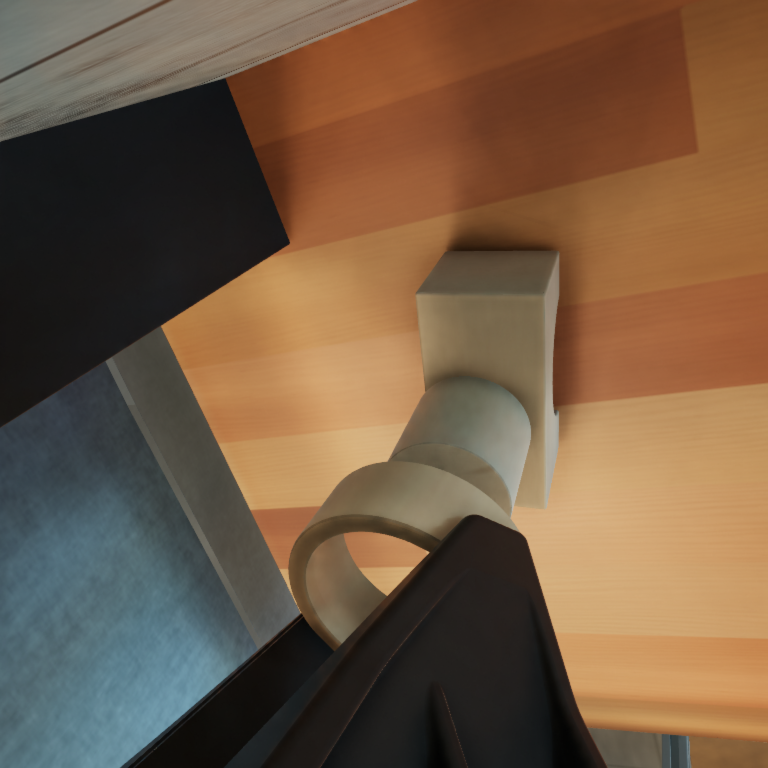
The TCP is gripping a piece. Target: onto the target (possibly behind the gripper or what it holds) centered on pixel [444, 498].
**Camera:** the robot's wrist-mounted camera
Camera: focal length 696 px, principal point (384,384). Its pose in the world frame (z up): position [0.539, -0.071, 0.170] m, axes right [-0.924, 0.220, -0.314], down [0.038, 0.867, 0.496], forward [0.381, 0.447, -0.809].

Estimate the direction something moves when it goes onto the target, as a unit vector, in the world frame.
[0.00, 0.00, -1.00]
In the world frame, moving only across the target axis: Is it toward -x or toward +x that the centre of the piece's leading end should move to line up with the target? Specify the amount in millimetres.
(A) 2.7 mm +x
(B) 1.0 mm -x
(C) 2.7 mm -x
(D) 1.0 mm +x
A
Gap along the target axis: 21.6 mm
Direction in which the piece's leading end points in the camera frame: [0.39, -0.48, 0.79]
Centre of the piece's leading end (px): (424,551)
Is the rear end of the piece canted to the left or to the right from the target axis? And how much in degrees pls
Left, 4.6°
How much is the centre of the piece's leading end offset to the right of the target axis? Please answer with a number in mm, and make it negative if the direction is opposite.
0.1
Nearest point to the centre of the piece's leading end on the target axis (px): (416,570)
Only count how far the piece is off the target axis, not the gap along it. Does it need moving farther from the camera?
Yes.
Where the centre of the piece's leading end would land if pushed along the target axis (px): (452,479)
